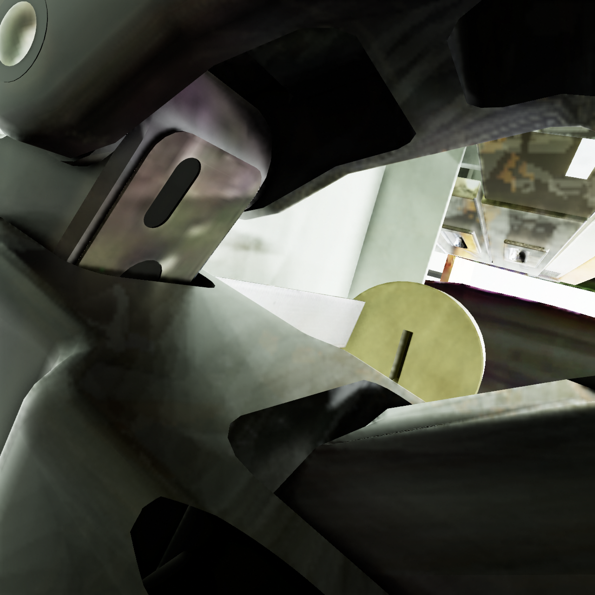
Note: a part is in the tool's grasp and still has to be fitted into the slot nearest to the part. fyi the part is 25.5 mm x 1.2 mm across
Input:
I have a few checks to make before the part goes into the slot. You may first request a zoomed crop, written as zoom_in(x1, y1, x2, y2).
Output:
zoom_in(220, 220, 450, 450)
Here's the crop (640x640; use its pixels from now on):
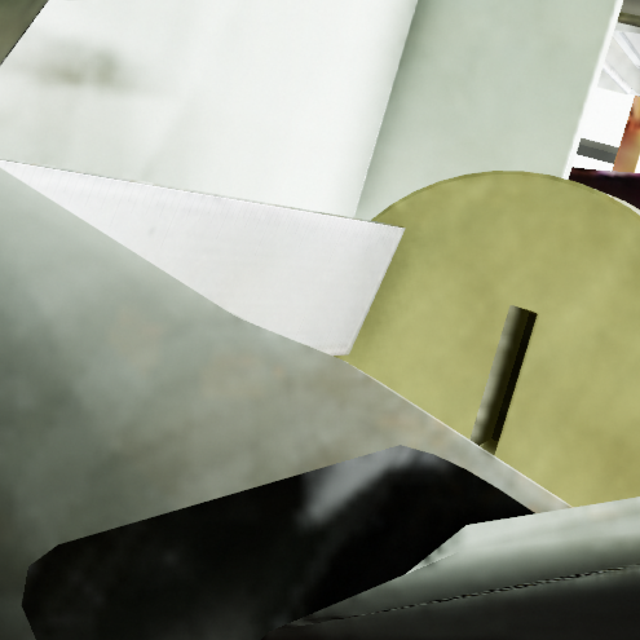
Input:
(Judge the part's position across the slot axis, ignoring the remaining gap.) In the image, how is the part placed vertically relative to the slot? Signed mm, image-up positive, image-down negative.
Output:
+17.5 mm
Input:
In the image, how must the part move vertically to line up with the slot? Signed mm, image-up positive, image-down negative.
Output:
-17.5 mm
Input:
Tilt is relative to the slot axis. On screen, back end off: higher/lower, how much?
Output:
Higher, 2°
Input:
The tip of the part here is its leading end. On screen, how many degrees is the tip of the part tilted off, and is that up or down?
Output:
2°, down
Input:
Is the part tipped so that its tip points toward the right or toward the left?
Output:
Its tip points toward the right.
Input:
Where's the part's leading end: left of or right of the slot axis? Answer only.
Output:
left
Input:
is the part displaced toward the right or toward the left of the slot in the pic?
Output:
toward the left
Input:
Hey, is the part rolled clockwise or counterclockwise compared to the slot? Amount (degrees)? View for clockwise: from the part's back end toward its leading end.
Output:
8° clockwise
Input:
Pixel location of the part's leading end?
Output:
(374, 290)
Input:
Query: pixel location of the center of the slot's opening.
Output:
(500, 385)
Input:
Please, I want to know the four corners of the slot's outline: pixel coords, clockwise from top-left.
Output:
(510, 304), (537, 313), (491, 465), (464, 455)
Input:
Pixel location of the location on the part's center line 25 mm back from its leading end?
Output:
(315, 287)
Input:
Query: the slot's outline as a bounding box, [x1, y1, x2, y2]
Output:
[464, 304, 537, 465]
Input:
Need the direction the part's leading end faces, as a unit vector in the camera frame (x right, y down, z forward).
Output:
[0.50, 0.07, 0.86]
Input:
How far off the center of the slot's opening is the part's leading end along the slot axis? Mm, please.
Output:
Can't tell exactly from nearly end-on: roughly 0 to 23 mm. A side view would help.
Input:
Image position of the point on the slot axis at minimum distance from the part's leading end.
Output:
(484, 392)
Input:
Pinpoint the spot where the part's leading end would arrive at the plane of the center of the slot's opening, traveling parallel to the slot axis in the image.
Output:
(396, 289)
